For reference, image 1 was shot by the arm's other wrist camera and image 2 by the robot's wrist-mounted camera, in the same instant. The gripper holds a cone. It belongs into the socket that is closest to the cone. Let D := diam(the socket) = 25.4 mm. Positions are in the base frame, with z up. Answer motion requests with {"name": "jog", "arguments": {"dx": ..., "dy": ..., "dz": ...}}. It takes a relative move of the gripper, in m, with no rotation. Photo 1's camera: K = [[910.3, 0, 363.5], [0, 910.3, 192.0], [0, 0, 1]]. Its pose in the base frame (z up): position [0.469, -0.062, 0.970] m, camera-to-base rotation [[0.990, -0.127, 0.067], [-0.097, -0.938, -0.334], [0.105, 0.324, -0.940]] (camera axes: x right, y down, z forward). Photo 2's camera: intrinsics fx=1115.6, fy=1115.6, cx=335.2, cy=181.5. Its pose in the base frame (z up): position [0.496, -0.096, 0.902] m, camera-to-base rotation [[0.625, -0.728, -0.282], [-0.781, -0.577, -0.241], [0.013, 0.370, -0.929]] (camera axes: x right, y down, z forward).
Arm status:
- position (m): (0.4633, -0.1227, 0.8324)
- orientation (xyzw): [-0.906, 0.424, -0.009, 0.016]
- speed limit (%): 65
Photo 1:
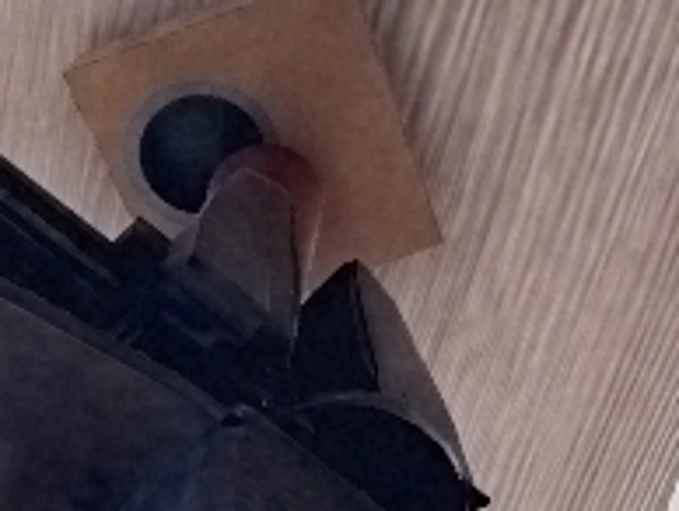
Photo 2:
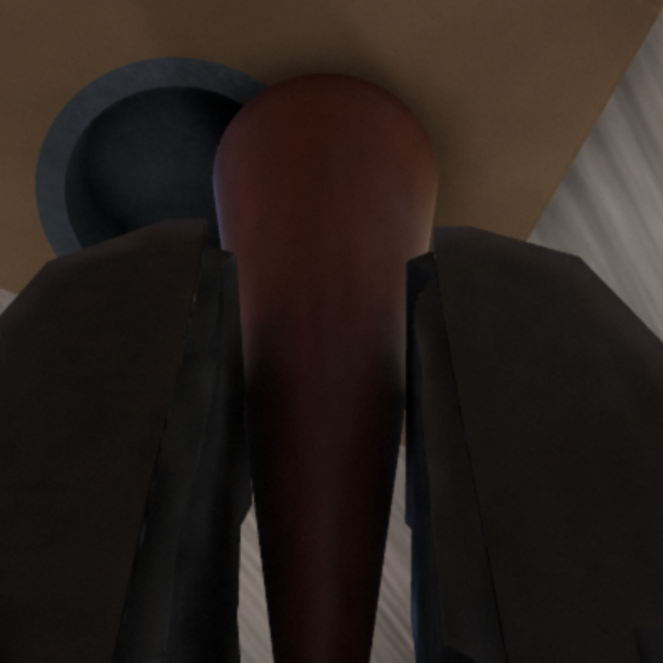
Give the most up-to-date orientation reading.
[-0.906, 0.424, -0.009, 0.016]
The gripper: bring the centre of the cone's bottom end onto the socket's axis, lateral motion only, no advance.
{"name": "jog", "arguments": {"dx": -0.0116, "dy": 0.0109, "dz": 0.0000}}
